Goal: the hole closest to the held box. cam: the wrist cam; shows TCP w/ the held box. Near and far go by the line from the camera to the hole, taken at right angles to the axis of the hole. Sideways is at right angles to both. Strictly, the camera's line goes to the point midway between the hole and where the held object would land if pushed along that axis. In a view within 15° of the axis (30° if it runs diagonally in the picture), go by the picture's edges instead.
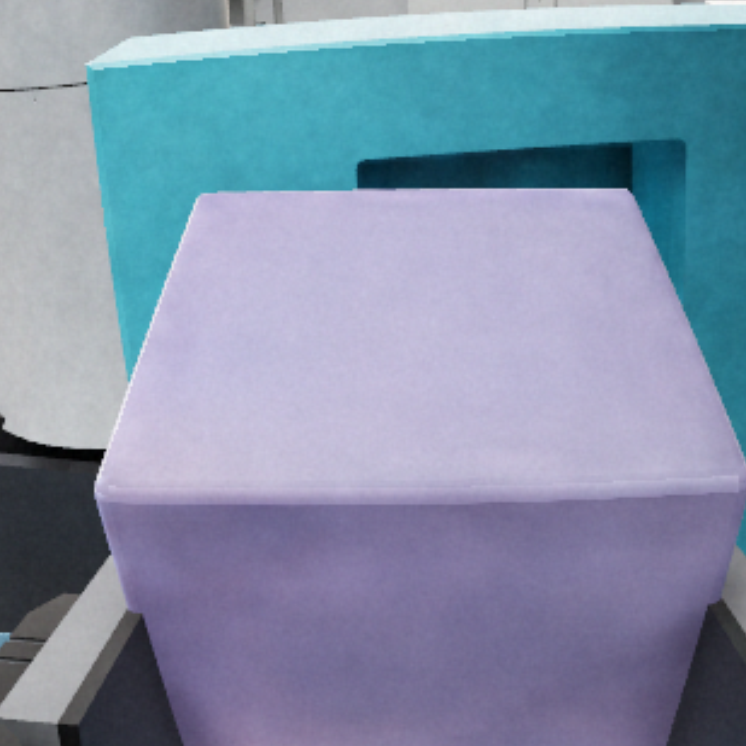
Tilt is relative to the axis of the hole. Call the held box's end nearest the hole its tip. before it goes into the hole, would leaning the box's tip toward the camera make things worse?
yes
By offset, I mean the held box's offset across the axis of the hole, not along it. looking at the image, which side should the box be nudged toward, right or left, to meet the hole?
right
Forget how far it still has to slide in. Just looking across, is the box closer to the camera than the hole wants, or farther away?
closer
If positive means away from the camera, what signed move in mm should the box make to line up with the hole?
+13 mm
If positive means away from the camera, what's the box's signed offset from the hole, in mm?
-13 mm
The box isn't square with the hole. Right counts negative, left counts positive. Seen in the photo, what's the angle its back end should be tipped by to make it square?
-11°
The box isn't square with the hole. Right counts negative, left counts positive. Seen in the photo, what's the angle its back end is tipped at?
11°
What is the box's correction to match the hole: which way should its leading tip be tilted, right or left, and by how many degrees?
Left, 11 degrees
